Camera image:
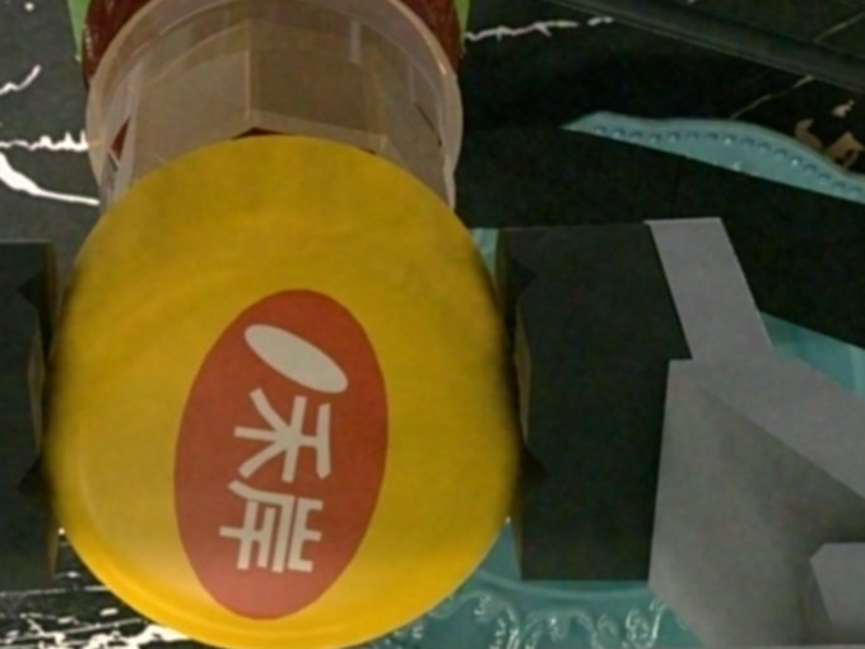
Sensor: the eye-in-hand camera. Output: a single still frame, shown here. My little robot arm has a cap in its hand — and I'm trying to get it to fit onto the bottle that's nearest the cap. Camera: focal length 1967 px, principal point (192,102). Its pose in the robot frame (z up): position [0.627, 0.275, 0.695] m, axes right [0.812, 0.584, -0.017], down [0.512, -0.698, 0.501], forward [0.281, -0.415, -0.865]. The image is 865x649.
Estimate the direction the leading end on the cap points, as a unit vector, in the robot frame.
[0.13, -0.16, -0.98]
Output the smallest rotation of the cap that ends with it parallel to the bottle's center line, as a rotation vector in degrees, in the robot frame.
[9, 8, 0]
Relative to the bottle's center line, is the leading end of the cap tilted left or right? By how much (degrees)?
0.4° right
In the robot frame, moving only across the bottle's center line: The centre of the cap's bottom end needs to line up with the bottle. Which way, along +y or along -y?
+y
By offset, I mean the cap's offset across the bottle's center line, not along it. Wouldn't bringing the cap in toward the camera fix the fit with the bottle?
Yes
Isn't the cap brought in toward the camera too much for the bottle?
No
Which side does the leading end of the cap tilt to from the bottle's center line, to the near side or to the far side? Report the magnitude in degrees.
11.9° to the far side
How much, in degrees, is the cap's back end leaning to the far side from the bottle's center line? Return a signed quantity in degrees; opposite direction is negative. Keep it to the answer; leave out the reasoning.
-11.9
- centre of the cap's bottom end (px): (278,341)
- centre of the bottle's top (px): (278,259)
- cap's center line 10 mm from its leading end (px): (280,407)
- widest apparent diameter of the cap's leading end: 442 px
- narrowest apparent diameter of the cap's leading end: 400 px
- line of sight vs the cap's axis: 25.1°
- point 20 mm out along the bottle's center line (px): (285,437)
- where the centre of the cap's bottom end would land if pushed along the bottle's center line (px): (276,281)
